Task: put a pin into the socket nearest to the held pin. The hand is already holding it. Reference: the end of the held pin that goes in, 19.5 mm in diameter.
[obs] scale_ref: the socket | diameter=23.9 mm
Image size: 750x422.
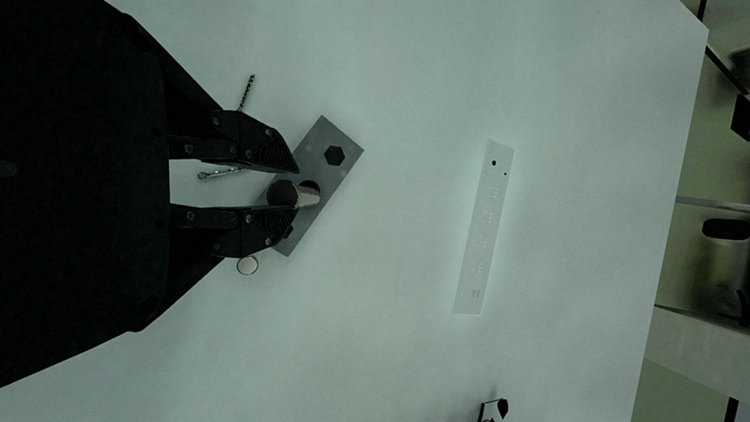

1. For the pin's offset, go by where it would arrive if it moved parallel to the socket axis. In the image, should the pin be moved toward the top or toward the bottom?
Top
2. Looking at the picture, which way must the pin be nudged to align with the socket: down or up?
Up
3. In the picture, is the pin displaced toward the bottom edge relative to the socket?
Yes
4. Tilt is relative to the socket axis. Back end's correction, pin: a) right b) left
a
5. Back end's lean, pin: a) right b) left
b
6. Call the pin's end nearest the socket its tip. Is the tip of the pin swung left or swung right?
It's swung right.
